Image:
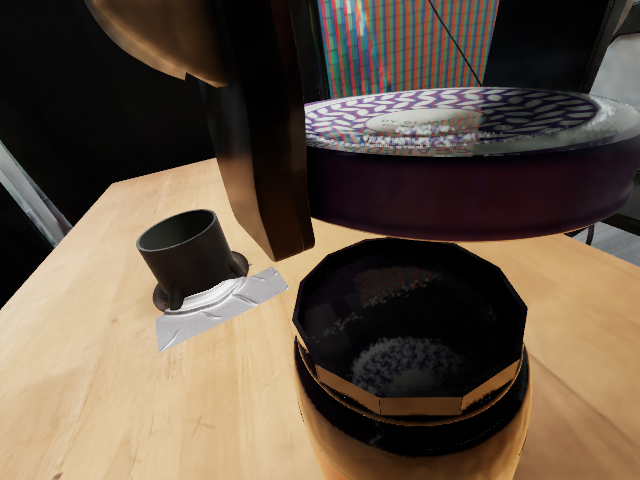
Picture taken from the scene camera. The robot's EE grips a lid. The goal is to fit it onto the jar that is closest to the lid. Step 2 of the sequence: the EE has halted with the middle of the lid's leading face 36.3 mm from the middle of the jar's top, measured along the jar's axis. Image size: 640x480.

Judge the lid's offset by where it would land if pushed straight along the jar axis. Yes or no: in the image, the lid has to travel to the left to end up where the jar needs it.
Yes

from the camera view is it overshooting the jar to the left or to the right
to the right

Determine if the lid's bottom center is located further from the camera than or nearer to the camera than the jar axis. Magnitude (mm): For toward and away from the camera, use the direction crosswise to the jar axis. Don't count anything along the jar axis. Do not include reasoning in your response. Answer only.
further, 2.9 mm

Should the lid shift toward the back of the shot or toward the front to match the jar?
Toward the front

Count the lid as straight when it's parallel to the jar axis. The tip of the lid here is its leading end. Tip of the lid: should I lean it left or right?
Right.

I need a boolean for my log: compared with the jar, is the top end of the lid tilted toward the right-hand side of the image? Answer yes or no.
yes

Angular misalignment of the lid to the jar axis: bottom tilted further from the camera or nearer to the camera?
nearer

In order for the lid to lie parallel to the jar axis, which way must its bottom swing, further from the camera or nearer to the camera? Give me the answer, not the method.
further

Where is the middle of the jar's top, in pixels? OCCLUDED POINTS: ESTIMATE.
(398, 293)

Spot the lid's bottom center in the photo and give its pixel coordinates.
(417, 160)

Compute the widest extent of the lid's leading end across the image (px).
367 px

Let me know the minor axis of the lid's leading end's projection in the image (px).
115 px

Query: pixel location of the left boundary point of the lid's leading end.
(273, 158)

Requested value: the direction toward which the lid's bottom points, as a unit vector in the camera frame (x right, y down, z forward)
[0.06, 0.85, 0.53]

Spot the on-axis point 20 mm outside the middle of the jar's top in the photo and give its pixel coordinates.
(396, 231)

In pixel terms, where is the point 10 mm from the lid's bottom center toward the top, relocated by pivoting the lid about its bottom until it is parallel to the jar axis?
(418, 111)

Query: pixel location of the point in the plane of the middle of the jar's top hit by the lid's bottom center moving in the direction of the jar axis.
(416, 286)
